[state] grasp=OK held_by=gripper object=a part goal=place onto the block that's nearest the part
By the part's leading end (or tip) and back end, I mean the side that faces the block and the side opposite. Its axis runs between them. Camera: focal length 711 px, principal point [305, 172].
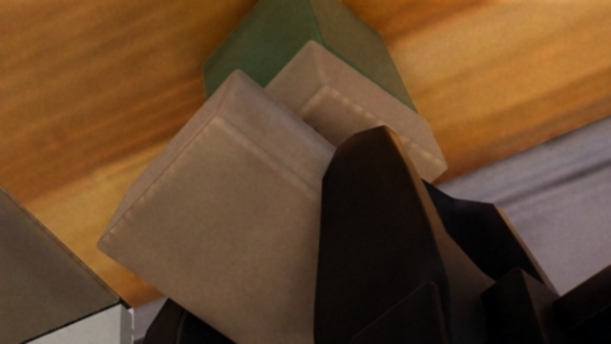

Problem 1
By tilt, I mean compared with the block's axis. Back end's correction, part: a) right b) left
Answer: a

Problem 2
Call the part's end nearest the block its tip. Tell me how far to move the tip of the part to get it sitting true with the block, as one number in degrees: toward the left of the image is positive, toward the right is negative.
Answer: 13°

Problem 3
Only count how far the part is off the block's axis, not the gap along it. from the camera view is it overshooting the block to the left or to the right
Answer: to the left

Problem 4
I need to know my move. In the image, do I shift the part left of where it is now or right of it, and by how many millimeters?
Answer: Right of it, 2.9 mm

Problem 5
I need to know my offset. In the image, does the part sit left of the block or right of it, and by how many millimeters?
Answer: Left of it, 2.9 mm

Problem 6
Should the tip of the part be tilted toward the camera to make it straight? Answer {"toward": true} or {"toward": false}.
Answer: {"toward": true}

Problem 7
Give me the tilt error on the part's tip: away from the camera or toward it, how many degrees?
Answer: Away from the camera, 13°

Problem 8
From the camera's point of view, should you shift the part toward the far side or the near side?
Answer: The near side

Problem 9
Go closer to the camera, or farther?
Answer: Closer.
